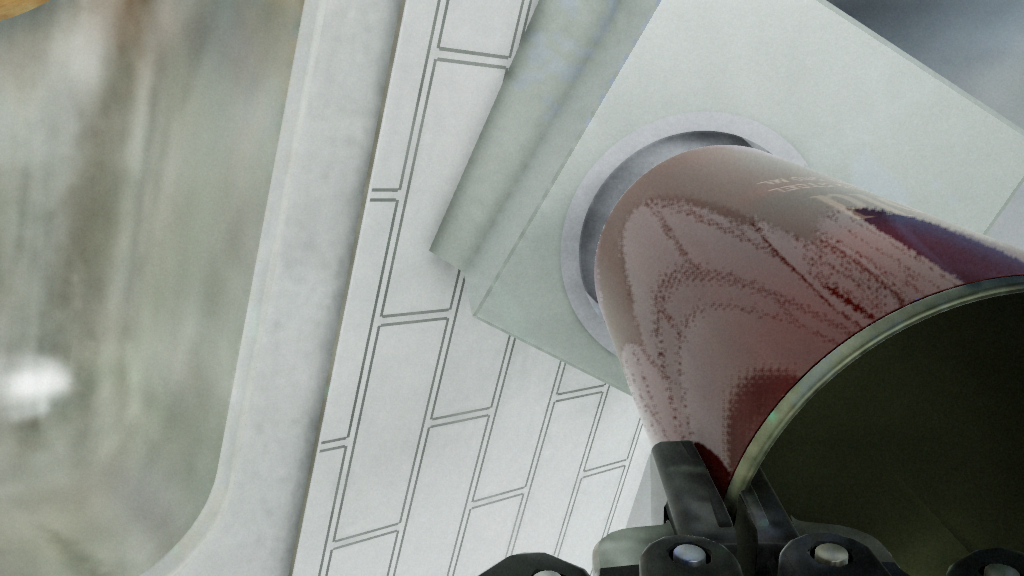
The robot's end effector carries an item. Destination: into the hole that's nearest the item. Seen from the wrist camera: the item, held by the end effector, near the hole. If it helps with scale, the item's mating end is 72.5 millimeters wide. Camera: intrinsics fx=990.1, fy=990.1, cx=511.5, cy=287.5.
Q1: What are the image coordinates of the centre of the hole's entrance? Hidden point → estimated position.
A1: [695, 248]

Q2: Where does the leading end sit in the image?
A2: [711, 262]

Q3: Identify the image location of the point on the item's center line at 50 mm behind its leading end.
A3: [775, 327]

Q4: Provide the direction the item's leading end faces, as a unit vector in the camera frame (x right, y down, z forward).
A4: [-0.12, -0.34, 0.93]

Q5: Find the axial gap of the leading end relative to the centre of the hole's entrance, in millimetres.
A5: 24 mm

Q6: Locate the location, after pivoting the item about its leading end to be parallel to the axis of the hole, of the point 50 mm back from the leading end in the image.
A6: [772, 323]

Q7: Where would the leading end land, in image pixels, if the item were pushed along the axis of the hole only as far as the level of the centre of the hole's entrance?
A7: [688, 239]

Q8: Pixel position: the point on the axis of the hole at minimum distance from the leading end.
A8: [718, 271]

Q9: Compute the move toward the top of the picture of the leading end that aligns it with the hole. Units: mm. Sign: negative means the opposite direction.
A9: -3

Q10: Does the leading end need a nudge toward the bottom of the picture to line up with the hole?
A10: yes

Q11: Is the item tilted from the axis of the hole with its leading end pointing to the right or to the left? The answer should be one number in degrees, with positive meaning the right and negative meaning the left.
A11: -1

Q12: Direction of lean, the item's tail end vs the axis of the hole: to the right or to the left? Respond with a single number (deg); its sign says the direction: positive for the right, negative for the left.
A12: 1

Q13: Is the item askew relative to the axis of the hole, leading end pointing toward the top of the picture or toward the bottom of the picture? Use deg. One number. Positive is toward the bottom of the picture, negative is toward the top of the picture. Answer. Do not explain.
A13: -1

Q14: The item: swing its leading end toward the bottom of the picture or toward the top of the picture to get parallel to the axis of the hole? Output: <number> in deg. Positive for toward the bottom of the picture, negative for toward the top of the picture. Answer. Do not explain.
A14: 1

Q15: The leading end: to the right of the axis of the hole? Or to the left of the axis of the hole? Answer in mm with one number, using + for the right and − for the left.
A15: -2

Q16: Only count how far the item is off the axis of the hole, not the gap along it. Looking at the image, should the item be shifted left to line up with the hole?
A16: No

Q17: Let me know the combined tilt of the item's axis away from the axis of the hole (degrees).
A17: 1 degree
